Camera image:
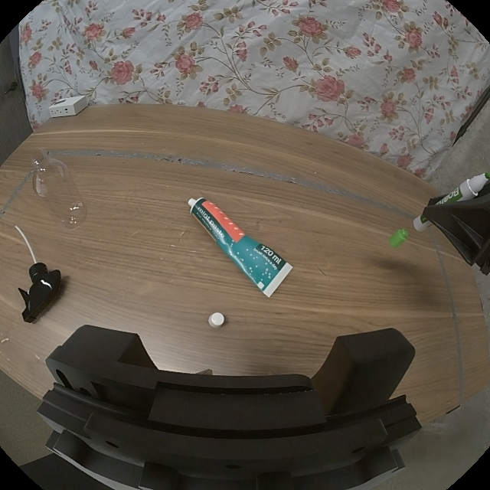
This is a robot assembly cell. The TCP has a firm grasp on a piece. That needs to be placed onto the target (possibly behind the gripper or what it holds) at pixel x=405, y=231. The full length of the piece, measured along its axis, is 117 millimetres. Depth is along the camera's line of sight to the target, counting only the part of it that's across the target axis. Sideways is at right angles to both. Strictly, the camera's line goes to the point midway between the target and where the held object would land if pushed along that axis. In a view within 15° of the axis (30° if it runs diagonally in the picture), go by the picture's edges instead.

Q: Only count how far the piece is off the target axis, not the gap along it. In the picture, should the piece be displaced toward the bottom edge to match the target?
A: No
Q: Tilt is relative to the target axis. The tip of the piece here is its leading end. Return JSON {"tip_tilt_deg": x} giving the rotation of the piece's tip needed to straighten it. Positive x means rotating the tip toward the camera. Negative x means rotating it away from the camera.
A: {"tip_tilt_deg": 14}
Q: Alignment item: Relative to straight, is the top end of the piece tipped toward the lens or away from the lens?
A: The top end is tipped 14° toward the lens.
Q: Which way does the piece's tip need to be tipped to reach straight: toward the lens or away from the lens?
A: Toward the lens, by 14°.
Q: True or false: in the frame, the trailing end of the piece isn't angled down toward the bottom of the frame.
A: False
